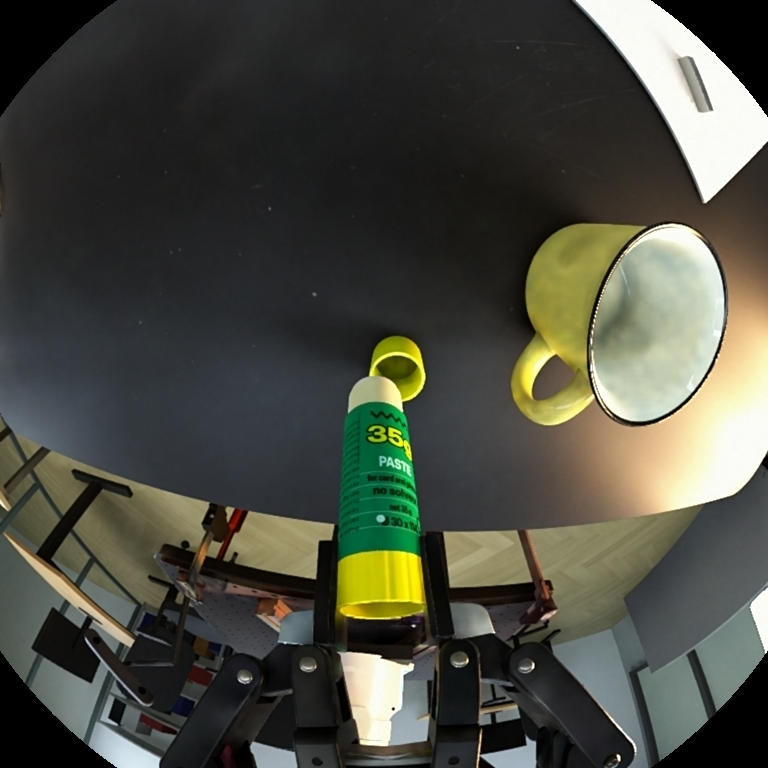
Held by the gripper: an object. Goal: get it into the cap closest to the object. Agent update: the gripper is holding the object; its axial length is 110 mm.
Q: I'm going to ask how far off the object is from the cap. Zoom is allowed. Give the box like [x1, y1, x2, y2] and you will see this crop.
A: [230, 340, 520, 630]
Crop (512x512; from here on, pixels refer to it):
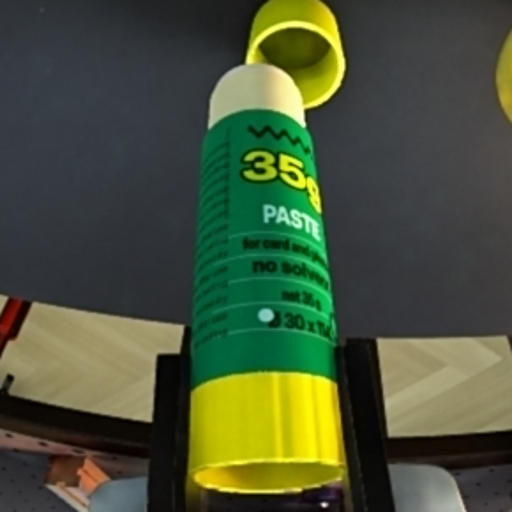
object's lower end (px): [255, 95]
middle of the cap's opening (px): [294, 67]
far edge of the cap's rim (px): [292, 105]
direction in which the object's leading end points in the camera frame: [-0.04, -0.61, 0.79]
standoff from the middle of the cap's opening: 9 mm
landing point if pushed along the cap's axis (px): [257, 81]
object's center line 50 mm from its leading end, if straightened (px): [243, 201]
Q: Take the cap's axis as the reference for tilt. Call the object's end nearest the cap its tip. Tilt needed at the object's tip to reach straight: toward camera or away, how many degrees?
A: Away, 10°
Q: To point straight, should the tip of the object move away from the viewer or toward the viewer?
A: away
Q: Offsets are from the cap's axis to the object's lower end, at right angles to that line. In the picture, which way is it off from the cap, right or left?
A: left
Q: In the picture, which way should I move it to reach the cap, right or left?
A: right
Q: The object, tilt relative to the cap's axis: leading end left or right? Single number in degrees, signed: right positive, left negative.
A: -4
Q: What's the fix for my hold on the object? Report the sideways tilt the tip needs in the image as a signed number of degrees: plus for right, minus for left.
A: 4°
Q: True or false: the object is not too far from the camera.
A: False
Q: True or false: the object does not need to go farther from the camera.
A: True
